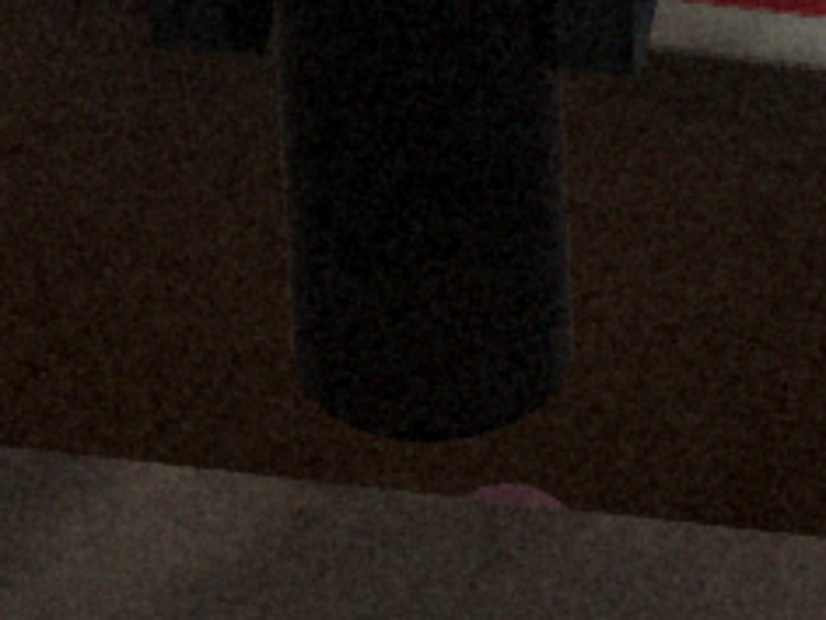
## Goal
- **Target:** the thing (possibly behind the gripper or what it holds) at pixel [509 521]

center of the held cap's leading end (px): (432, 349)
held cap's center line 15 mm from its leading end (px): (424, 174)
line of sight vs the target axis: 48 deg
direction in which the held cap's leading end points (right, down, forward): [0.00, 0.71, 0.71]
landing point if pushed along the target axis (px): (427, 520)
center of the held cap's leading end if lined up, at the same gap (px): (515, 350)

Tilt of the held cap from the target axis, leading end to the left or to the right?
right

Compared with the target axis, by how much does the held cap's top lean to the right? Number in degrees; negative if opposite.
-3

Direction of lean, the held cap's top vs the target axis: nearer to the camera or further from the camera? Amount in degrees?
0 deg

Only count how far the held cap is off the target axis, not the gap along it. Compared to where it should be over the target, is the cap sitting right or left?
left

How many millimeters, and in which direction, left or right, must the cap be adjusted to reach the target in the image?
5 mm, right
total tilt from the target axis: 3 deg
